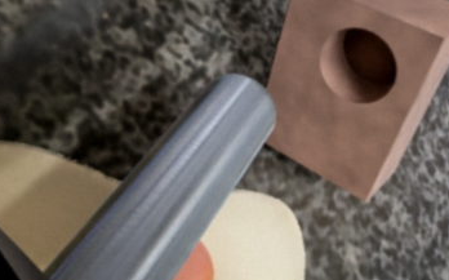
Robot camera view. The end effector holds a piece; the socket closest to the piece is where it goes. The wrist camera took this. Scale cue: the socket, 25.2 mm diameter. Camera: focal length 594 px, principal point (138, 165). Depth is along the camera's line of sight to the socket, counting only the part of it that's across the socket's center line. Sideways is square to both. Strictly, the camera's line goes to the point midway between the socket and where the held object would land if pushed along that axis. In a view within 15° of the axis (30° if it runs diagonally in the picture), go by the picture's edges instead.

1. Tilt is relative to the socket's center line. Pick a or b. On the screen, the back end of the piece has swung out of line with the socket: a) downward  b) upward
a
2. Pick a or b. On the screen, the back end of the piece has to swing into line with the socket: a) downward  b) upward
b
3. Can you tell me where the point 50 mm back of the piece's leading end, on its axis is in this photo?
(160, 211)
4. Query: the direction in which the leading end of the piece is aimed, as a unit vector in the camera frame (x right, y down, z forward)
[0.50, -0.57, 0.66]
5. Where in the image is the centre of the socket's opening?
(356, 66)
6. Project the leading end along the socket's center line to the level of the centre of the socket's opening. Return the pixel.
(305, 62)
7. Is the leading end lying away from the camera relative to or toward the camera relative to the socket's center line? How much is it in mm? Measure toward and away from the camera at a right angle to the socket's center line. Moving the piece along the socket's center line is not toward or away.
Away, 14.2 mm
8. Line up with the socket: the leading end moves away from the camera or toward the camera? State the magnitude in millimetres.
Toward, 14.2 mm
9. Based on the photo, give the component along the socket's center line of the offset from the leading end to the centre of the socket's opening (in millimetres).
38.0 mm
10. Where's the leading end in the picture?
(239, 107)
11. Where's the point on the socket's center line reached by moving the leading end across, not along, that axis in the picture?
(292, 116)
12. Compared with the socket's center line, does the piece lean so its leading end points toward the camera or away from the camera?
Away
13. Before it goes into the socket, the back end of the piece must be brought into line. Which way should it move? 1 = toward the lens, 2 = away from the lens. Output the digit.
2
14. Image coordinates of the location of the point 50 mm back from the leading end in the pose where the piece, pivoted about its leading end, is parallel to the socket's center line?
(123, 188)
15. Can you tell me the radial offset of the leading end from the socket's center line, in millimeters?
17.9 mm
